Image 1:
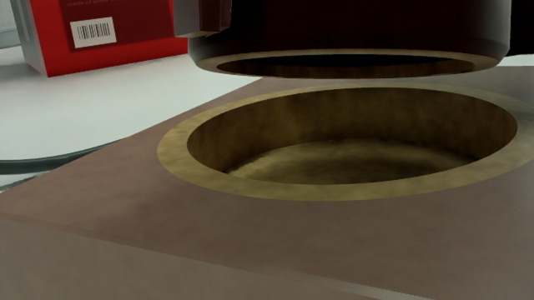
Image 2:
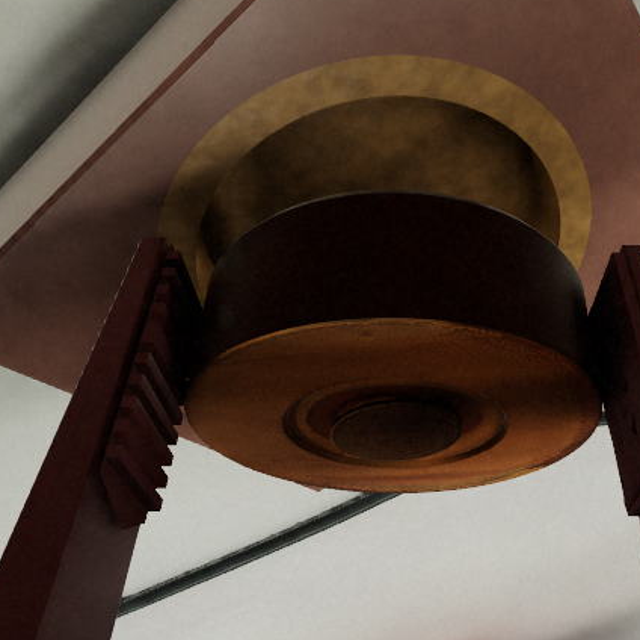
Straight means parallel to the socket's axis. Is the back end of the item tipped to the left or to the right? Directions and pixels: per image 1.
right

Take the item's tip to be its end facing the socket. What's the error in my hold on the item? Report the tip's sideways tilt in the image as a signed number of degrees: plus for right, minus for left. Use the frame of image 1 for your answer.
-4°

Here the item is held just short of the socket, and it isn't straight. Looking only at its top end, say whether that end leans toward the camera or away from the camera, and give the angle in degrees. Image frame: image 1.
Away from the camera, 16°

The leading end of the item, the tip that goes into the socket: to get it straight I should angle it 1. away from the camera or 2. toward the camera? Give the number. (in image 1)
1

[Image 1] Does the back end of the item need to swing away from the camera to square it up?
No
